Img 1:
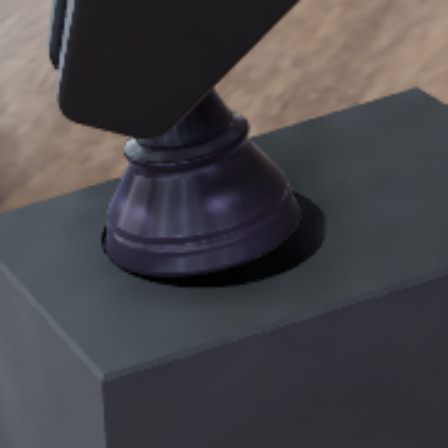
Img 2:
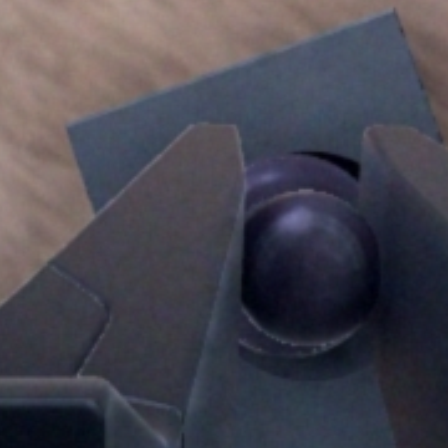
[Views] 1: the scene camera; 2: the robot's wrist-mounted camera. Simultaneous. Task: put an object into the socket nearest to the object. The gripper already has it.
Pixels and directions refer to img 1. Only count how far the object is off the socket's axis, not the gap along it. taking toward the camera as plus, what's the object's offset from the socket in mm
+2.2 mm

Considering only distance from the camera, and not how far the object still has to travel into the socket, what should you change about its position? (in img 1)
Move it farther from the camera

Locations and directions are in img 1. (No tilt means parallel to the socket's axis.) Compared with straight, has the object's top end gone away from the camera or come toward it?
Away

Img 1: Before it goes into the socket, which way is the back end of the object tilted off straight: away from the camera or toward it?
The back end is tilted 3° away from the camera.

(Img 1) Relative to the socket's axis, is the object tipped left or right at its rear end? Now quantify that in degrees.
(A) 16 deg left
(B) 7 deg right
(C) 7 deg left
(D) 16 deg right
C
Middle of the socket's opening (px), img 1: [212, 231]
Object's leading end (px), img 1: [201, 231]
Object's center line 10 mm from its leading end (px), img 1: [186, 145]
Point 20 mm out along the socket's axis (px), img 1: [209, 58]
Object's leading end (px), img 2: [289, 253]
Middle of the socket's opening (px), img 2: [309, 265]
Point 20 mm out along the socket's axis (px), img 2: [308, 305]
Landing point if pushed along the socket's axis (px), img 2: [289, 251]
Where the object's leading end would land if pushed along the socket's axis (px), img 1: [201, 242]

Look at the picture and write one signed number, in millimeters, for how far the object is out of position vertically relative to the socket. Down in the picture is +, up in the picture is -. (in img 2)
-1.4 mm
